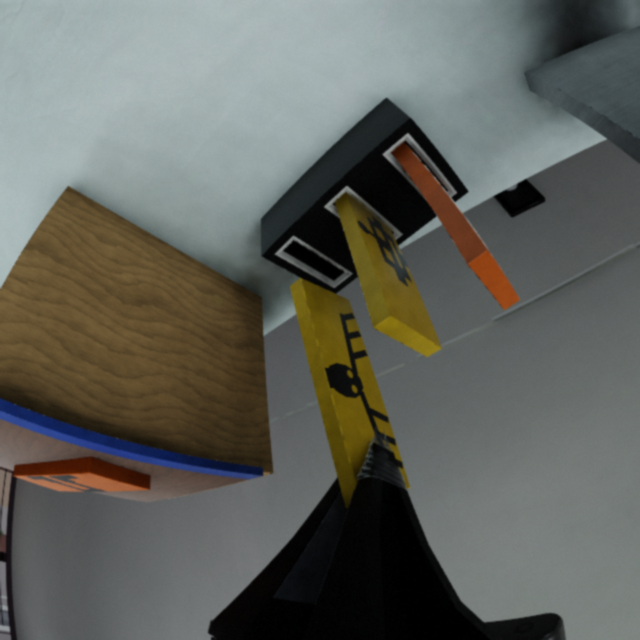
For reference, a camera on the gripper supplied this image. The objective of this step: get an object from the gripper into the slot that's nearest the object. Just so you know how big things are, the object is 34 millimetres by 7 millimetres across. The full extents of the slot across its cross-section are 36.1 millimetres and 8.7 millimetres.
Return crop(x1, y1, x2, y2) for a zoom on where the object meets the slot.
crop(140, 130, 470, 460)
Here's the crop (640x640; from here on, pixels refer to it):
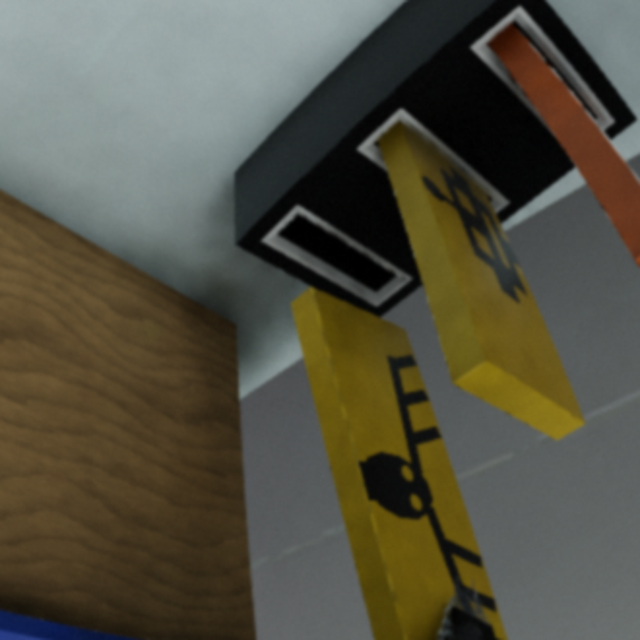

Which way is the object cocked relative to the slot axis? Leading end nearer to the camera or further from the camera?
nearer

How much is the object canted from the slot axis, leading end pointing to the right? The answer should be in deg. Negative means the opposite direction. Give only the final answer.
-4.8

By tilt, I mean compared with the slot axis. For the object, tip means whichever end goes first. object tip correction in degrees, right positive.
4.8
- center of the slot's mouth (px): [340, 259]
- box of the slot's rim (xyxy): [270, 212, 404, 300]
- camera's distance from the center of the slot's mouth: 16.7 cm
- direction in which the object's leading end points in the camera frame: [-0.24, -0.83, 0.50]

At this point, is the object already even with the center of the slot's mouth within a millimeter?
no
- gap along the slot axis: 0.0197 m
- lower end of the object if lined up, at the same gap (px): [351, 316]
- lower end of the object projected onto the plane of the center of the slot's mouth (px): [340, 260]
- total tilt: 8.4 deg
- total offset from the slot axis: 0.0001 m
